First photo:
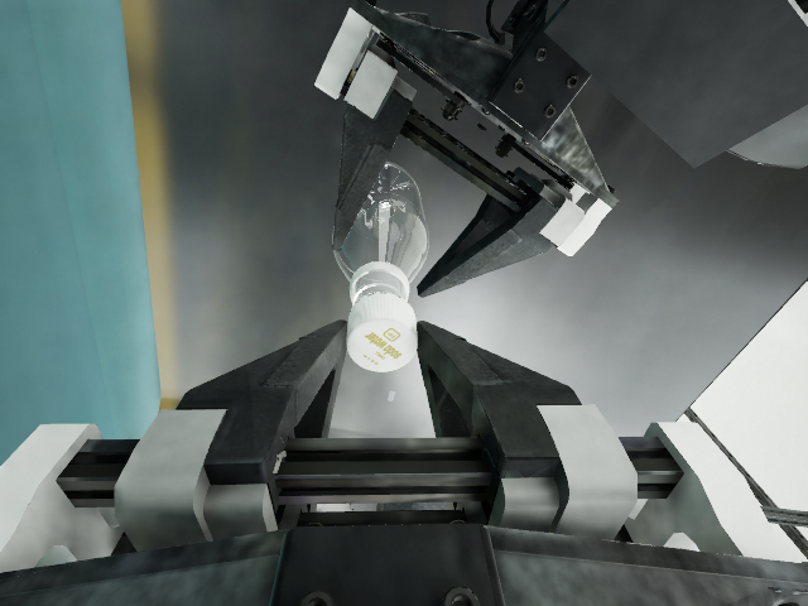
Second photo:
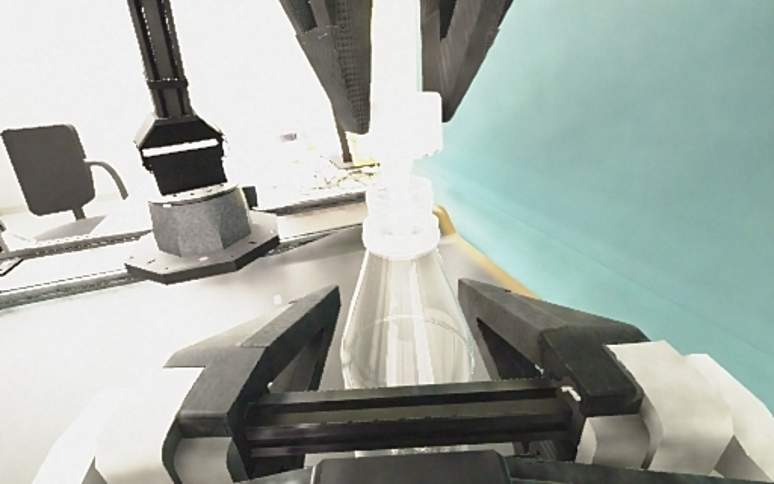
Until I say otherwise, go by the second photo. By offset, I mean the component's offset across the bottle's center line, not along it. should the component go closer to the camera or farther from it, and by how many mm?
farther from the camera, 4.5 mm
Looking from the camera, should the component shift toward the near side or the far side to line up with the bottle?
Far side
